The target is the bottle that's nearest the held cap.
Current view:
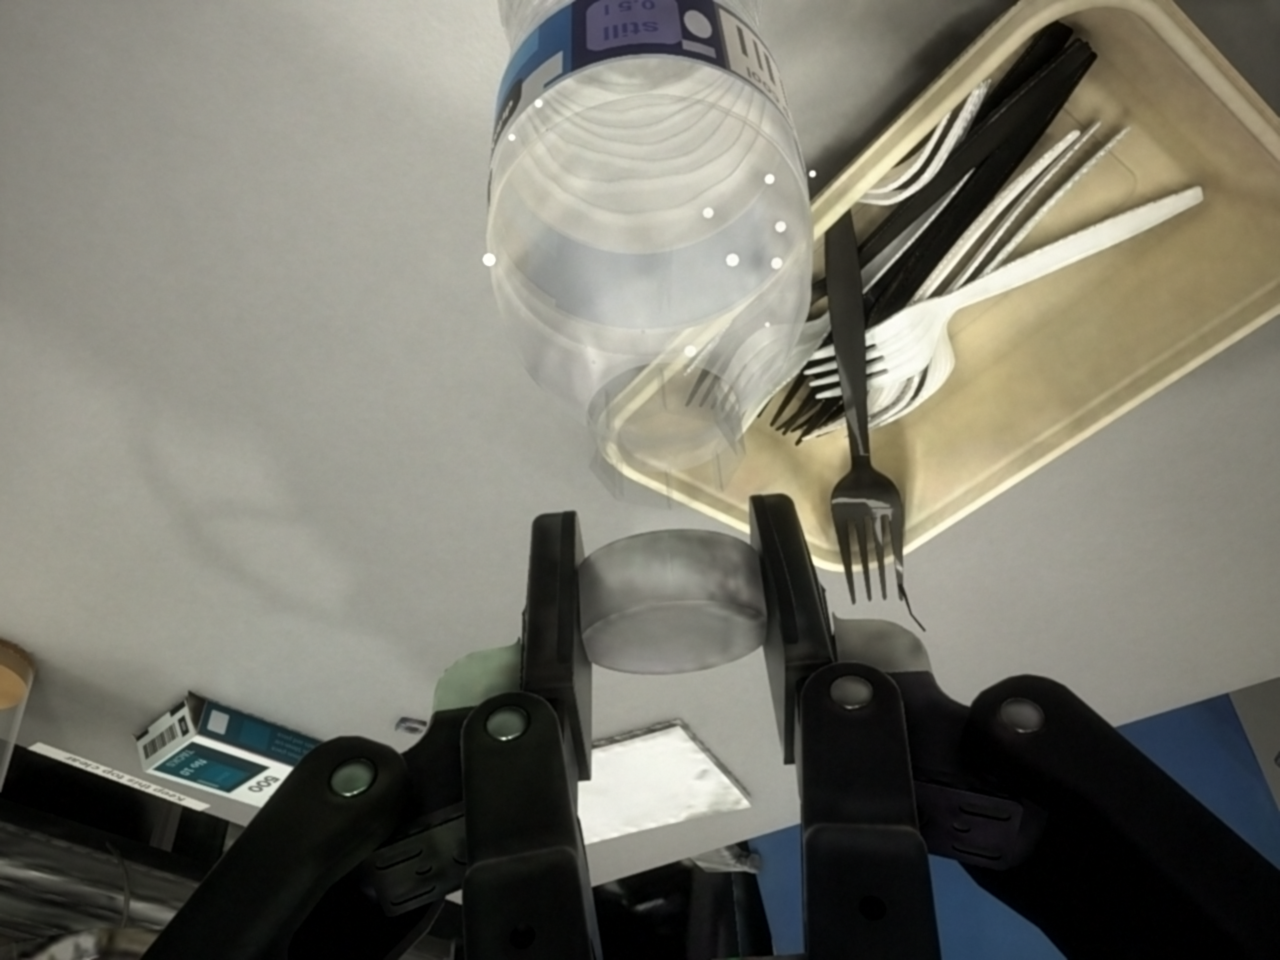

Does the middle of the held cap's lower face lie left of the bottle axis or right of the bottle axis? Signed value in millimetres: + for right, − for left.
-1
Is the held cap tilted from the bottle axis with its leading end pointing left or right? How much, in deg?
left, 1°
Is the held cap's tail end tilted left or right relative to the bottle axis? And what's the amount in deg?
right, 1°
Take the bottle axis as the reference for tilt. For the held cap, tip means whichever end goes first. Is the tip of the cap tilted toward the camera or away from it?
toward
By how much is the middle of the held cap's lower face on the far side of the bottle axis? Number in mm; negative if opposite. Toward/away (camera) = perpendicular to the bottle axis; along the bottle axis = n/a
12
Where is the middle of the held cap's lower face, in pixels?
(667, 570)
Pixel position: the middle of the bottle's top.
(666, 461)
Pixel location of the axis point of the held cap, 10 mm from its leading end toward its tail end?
(673, 630)
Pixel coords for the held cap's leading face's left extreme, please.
(573, 579)
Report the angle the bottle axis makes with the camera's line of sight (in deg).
48°
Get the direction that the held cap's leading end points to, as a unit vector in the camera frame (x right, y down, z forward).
[-0.07, -0.86, 0.51]
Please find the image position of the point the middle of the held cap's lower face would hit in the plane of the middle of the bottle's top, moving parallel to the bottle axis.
(663, 512)
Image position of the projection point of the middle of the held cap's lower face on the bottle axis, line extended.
(671, 520)
